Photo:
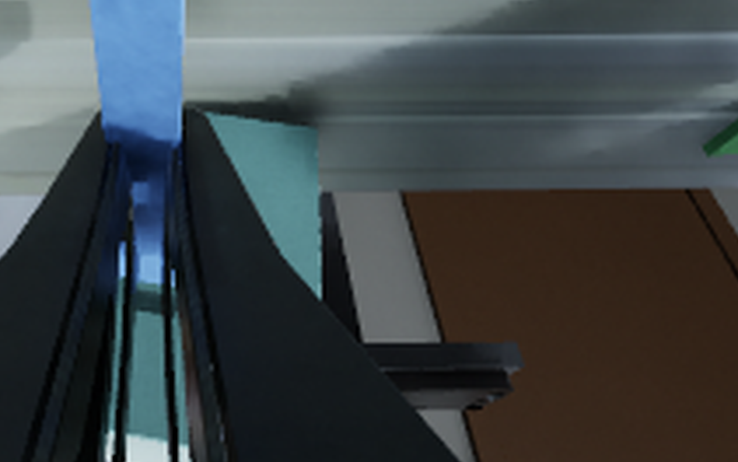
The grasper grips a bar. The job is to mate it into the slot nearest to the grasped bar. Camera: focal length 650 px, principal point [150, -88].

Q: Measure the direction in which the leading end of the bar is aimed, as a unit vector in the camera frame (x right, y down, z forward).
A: [0.01, 0.79, 0.61]
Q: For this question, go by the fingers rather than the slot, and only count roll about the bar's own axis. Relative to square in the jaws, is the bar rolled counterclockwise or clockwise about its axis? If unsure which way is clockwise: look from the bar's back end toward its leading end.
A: Clockwise
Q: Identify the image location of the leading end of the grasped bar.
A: [148, 273]
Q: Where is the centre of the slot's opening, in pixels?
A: [151, 302]
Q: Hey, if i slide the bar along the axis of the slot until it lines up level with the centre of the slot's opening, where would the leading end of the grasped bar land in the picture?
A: [148, 318]
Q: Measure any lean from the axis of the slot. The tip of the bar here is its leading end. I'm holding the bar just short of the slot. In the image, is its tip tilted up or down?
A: Down
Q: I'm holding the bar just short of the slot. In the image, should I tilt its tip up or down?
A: Up
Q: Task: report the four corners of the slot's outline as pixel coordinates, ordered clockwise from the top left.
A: [127, 286], [178, 296], [176, 317], [123, 308]
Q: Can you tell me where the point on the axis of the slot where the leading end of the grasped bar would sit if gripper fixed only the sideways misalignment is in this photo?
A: [151, 255]
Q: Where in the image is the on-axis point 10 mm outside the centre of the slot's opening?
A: [151, 286]
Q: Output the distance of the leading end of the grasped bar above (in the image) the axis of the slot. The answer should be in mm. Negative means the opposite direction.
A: -3
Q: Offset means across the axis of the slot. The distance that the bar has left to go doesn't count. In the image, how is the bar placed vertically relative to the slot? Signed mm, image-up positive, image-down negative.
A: -3 mm
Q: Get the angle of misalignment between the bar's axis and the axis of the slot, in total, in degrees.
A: 7.0
